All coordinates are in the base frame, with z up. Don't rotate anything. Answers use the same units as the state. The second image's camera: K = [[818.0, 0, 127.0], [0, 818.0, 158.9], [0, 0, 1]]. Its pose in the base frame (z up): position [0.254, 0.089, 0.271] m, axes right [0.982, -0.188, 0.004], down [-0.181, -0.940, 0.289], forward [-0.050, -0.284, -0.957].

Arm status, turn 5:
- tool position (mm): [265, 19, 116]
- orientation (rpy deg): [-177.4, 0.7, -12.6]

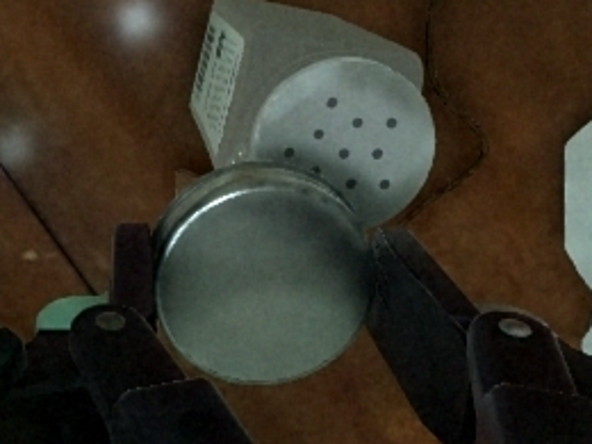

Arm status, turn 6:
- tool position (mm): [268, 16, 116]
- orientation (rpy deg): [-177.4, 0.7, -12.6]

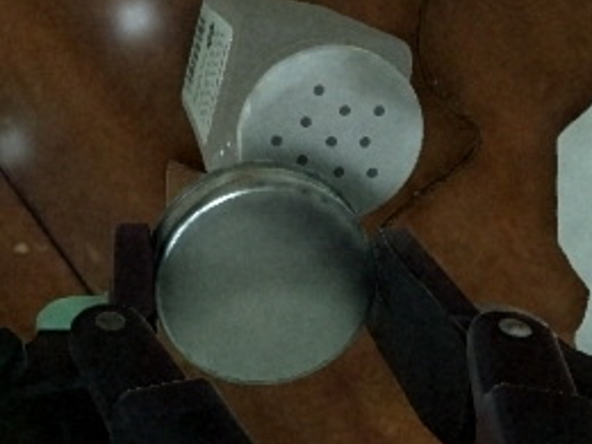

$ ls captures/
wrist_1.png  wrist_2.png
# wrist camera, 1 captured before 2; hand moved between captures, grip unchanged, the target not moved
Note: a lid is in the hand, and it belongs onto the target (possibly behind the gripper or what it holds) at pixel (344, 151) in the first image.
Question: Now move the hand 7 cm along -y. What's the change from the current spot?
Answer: [0, -70, 0]
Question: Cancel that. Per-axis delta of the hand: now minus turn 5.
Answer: [3, -3, 0]
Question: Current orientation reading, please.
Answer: [-177.4, 0.7, -12.6]
